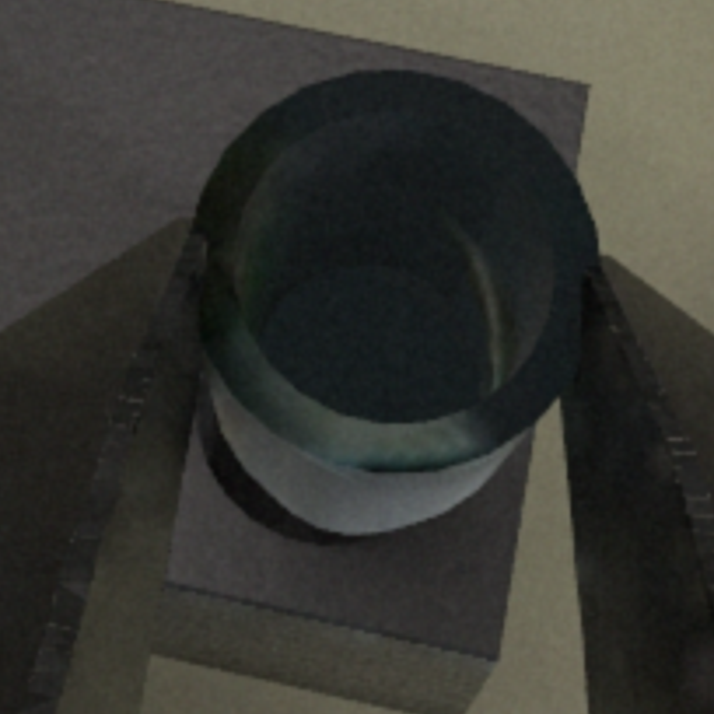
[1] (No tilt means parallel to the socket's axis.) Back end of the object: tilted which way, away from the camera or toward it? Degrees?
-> Toward the camera, 7°
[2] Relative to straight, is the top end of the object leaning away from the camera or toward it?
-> It leans 7 degrees toward the camera.
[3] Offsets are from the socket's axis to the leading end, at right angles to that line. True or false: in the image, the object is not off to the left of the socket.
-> True
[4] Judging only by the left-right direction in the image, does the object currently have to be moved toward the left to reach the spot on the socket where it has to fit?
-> Yes
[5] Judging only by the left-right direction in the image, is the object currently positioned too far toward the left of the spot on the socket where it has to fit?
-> No
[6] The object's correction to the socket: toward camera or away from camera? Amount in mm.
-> Away from camera, 3 mm.
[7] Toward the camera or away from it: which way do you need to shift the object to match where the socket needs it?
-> Away
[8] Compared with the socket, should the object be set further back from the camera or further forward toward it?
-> Further back
